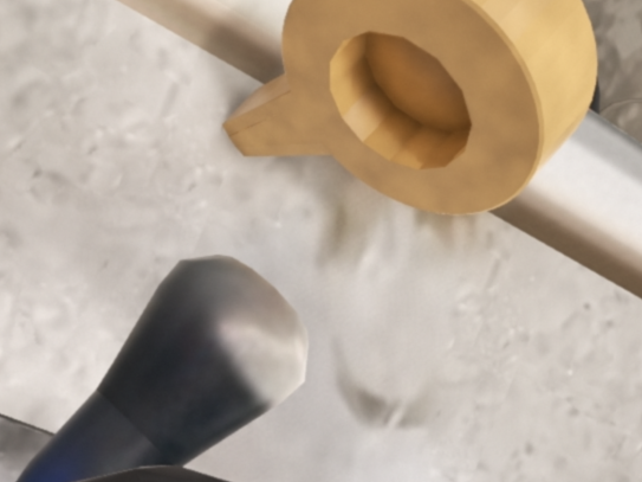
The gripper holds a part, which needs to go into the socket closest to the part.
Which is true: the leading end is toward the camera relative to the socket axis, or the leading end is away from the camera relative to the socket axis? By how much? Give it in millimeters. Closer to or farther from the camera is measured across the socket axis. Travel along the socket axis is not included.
toward, 6.5 mm

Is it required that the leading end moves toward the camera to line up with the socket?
no

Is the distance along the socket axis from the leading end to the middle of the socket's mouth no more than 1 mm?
no
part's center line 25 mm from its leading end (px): [184, 378]

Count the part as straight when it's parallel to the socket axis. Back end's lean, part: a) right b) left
b

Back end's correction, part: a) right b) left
a
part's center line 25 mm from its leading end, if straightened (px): [187, 380]
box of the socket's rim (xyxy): [330, 31, 470, 168]

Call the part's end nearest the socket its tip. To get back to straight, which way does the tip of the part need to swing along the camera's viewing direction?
Away from the camera

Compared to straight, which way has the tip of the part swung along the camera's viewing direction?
Toward the camera
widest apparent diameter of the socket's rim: 163 px
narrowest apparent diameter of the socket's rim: 109 px
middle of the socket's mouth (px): [395, 105]
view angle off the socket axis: 54 degrees
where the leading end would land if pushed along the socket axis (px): [432, 113]
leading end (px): [259, 301]
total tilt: 2 degrees
